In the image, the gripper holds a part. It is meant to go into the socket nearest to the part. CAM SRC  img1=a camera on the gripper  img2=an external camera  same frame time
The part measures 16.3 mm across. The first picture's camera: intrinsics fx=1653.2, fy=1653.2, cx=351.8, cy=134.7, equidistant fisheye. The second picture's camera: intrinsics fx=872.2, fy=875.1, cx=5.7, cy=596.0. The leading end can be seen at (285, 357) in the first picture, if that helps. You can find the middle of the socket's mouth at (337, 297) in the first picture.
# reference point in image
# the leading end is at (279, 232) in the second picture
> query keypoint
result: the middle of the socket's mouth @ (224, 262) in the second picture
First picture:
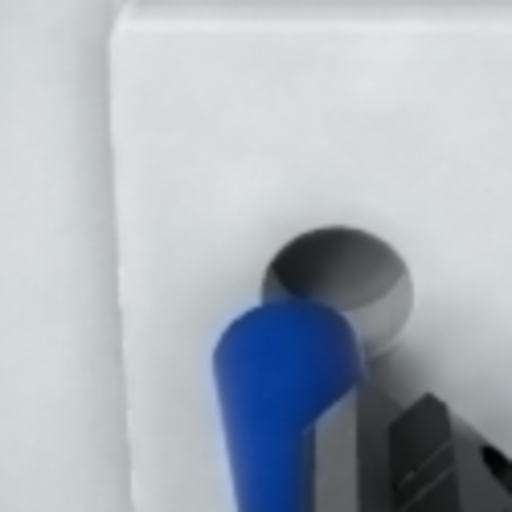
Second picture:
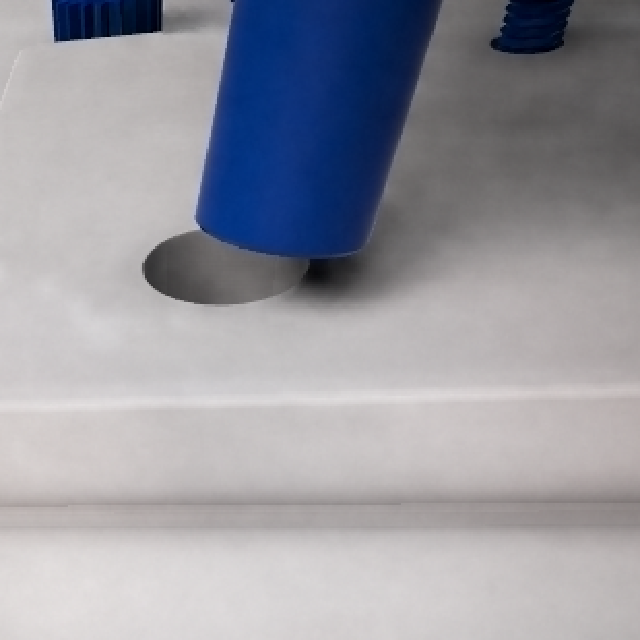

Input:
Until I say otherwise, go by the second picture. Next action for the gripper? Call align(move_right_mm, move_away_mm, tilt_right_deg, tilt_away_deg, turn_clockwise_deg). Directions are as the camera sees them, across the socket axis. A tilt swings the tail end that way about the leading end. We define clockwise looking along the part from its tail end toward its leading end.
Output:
align(-5.1, 5.2, -8, -11, 0)

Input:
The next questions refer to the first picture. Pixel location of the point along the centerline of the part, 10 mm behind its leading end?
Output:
(299, 414)

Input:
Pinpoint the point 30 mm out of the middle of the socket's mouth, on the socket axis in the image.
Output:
(335, 435)

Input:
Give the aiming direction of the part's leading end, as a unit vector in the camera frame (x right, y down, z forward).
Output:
[-0.17, -0.49, 0.86]

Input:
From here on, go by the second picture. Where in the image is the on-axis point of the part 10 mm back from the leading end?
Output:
(308, 114)

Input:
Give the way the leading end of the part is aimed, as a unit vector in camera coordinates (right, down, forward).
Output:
[-0.06, 0.78, 0.62]

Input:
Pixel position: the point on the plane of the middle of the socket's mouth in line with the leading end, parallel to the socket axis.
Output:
(273, 287)

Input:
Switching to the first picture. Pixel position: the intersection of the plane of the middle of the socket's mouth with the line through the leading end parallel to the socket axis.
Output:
(287, 334)

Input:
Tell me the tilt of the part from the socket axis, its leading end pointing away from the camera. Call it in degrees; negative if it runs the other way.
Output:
-9

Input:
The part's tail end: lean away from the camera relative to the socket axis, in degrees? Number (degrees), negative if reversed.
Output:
9

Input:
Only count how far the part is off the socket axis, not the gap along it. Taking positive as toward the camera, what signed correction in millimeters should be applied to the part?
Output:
+4.9 mm
